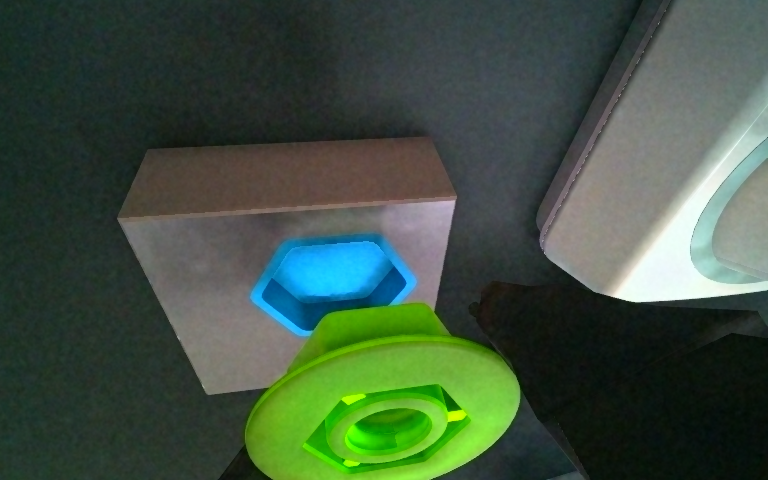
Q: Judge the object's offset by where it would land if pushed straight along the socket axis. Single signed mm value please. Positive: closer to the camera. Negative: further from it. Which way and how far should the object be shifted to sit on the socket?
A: -5.1
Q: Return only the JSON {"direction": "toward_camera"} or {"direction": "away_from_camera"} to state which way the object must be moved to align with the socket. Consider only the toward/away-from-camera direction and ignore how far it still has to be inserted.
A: {"direction": "away_from_camera"}
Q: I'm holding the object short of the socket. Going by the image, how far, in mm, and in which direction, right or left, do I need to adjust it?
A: 5.3 mm, left
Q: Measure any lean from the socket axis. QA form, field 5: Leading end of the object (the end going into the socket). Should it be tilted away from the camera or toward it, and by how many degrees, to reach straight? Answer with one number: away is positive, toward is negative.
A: -5.7°
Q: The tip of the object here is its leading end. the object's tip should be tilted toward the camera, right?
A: yes
